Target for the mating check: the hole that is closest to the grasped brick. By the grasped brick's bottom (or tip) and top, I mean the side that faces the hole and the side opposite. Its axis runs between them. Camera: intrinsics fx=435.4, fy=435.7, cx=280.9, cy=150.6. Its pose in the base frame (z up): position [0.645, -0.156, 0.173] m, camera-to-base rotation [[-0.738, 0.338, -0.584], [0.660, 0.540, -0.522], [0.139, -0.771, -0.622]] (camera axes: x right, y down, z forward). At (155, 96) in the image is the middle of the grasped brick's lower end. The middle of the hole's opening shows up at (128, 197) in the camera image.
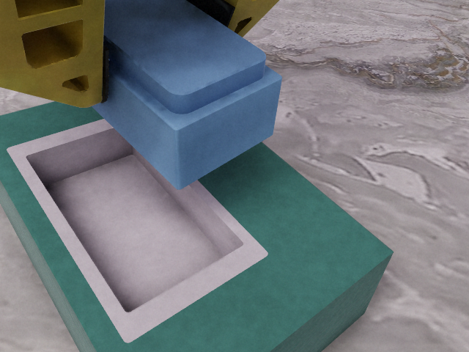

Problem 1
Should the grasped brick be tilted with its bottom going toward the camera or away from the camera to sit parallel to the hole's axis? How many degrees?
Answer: 5° toward

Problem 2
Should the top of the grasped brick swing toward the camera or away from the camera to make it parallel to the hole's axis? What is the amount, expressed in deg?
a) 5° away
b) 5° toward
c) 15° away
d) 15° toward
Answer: a

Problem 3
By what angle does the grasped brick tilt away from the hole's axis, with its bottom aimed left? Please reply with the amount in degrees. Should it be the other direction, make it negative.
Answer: -2

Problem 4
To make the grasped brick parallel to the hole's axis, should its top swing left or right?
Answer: Right

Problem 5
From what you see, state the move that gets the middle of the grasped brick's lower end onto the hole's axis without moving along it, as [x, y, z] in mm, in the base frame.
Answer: [13.8, 6.7, 0.0]

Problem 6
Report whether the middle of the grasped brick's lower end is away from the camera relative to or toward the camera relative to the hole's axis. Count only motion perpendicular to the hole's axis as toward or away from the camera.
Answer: Away

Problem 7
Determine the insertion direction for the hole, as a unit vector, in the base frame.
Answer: [0.00, 0.00, -1.00]

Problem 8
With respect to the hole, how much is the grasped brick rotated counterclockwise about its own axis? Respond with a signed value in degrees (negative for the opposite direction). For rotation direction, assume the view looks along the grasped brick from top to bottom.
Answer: 5

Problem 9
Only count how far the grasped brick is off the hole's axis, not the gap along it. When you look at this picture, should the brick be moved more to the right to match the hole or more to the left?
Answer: left

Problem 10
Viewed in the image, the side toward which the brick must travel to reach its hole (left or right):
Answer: Left

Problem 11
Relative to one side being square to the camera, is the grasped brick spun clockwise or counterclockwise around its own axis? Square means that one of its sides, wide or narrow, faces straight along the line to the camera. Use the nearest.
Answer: Counterclockwise

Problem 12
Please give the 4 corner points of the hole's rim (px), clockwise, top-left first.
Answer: (24, 156), (129, 122), (244, 244), (126, 313)

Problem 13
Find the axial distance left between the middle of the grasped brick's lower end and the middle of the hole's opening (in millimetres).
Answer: 26.9

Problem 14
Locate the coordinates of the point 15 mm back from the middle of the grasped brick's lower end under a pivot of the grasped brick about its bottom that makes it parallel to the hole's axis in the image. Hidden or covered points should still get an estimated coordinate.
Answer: (153, 48)

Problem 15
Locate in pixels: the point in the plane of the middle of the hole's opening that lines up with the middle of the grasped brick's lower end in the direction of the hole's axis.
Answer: (159, 168)
